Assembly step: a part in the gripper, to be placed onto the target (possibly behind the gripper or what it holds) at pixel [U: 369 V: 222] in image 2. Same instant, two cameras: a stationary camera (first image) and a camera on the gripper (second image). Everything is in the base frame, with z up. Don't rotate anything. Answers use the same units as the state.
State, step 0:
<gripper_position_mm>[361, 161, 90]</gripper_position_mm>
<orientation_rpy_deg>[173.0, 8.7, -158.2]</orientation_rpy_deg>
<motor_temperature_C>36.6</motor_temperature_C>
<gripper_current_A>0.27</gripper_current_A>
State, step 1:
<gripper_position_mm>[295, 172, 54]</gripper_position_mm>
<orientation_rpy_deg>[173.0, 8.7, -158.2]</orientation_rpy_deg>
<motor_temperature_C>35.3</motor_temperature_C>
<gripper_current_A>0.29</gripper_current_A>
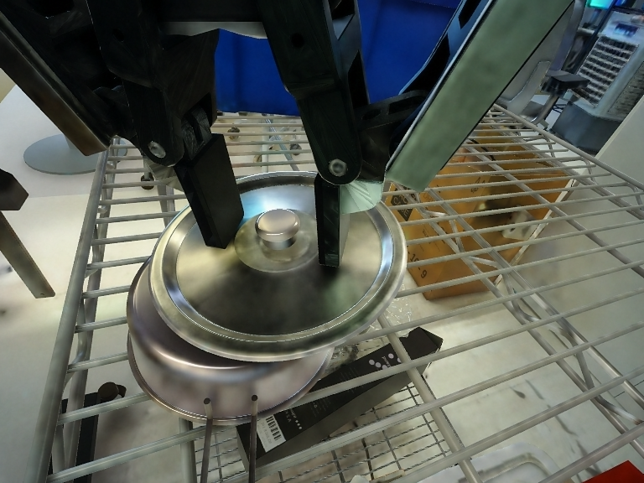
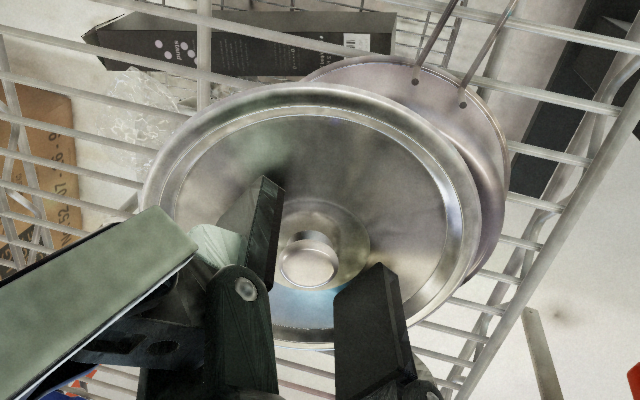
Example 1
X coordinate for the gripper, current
295
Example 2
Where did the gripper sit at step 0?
[361, 161, 90]
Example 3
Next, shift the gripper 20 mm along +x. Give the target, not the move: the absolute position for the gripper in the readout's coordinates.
[315, 172, 54]
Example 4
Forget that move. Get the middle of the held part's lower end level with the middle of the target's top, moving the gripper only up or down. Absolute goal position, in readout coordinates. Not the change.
[295, 172, 33]
